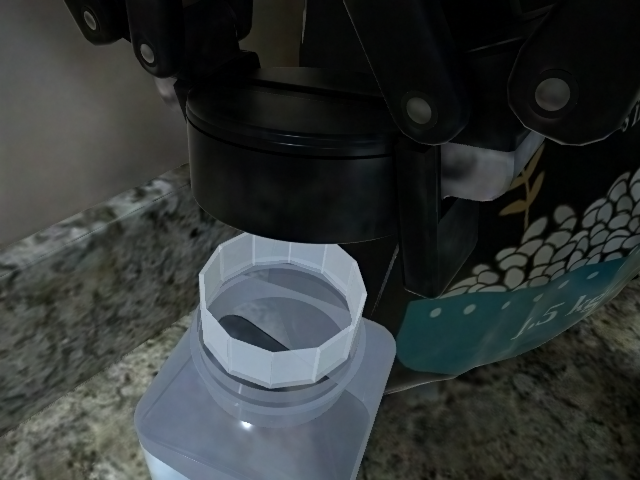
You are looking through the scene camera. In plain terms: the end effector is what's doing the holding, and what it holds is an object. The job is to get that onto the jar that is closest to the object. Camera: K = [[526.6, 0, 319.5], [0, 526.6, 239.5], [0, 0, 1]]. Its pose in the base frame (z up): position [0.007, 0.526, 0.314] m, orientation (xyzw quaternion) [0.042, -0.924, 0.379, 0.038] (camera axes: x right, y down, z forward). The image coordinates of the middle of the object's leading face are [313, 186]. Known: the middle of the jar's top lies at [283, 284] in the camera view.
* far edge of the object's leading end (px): [317, 145]
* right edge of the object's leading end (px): [431, 192]
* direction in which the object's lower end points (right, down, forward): [-0.06, 0.87, 0.49]
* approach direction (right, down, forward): [-0.10, 0.70, 0.71]
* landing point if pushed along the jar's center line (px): [300, 294]
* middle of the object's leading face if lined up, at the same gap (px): [292, 175]
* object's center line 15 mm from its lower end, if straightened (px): [320, 129]
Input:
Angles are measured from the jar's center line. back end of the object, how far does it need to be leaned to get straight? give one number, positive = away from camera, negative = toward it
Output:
-15.8°
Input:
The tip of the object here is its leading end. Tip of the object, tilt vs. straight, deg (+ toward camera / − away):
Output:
15.8°
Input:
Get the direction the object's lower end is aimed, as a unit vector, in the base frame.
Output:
[-0.06, 0.27, -0.96]
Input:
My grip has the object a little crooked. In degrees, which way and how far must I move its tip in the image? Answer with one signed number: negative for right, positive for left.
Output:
3.1°
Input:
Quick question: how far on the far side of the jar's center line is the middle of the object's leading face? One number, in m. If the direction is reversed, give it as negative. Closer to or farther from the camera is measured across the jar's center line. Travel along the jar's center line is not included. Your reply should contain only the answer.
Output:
-0.0031
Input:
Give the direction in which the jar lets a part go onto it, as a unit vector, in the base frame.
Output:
[0.00, 0.00, -1.00]
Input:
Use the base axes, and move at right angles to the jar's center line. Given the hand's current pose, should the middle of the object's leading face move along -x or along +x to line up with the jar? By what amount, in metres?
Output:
0.0050 m +x
